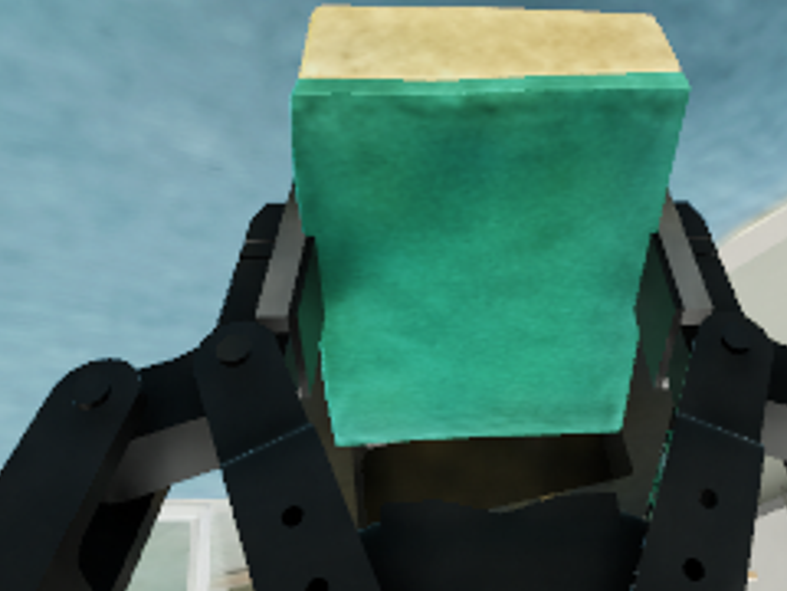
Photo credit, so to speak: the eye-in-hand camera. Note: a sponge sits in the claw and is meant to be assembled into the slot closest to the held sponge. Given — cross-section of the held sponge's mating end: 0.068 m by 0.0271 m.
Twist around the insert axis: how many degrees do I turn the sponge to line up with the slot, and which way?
9°, counterclockwise
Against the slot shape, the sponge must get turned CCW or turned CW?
CCW
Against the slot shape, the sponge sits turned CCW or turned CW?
CW
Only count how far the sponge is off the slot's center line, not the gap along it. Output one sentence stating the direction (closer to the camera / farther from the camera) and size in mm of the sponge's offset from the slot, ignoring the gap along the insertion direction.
The sponge is 9 mm farther from the camera.
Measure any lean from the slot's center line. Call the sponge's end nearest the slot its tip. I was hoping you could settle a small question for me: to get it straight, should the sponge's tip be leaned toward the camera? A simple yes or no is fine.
No
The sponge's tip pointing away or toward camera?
toward
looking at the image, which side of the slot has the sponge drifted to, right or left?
left
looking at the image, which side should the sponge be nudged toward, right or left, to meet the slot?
right
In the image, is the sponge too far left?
Yes
